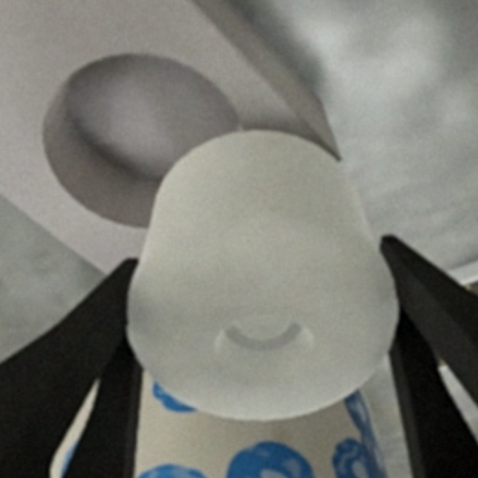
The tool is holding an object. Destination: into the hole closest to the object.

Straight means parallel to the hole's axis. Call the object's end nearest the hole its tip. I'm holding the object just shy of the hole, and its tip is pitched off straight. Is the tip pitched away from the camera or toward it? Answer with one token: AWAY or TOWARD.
AWAY
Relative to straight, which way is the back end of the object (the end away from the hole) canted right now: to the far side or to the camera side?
Camera side
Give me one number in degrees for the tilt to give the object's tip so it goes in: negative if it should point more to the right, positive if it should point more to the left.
+2°
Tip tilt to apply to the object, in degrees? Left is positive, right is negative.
+2°
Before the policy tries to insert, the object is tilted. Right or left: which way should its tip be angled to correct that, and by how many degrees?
Left, 2 degrees
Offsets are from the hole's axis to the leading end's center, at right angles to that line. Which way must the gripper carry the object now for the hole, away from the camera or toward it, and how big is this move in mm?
Toward the camera, 12.3 mm.
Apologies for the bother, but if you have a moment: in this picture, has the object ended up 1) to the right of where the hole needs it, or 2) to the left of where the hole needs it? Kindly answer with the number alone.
1
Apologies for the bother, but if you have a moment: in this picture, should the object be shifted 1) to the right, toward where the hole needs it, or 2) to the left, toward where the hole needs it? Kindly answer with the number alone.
2
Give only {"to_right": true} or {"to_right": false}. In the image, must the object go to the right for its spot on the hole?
{"to_right": false}
